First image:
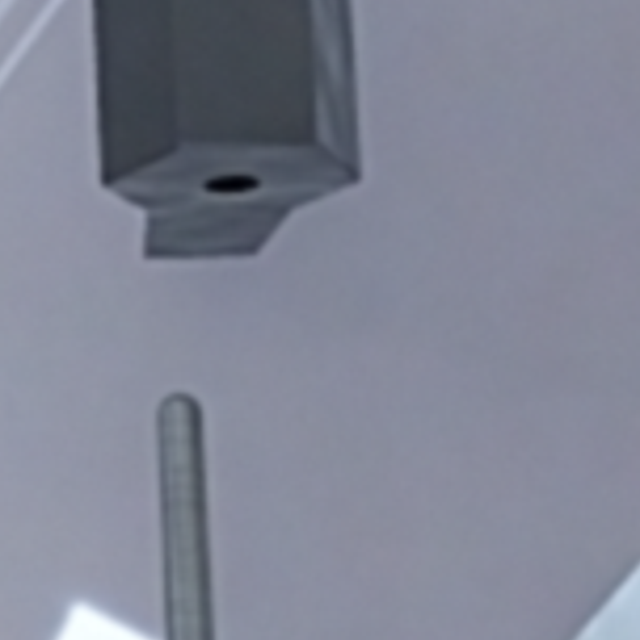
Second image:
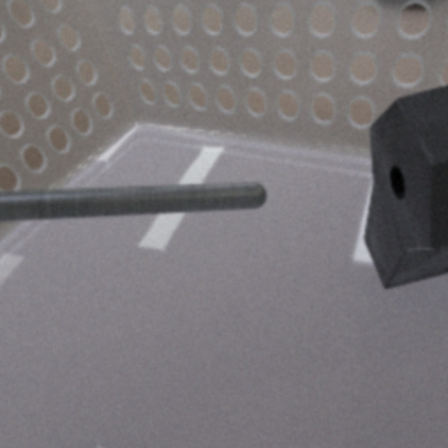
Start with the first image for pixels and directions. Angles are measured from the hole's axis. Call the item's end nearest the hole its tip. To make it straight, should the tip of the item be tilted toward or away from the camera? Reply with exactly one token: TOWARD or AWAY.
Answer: TOWARD

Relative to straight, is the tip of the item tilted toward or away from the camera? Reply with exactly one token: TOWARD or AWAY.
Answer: AWAY

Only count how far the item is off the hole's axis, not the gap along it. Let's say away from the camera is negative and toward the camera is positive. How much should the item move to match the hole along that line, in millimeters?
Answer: +1.6 mm

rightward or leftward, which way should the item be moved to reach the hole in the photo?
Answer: rightward

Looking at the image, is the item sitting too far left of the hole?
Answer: Yes
